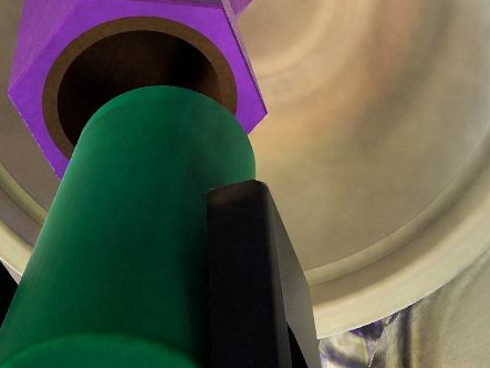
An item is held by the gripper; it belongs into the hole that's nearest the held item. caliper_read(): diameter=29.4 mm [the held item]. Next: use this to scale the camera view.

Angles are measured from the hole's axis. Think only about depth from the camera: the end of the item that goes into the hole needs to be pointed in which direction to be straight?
Toward the camera
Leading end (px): (165, 167)
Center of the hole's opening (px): (140, 105)
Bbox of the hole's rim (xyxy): [57, 30, 222, 172]
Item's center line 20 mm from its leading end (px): (152, 235)
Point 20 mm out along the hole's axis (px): (146, 168)
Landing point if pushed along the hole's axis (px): (157, 105)
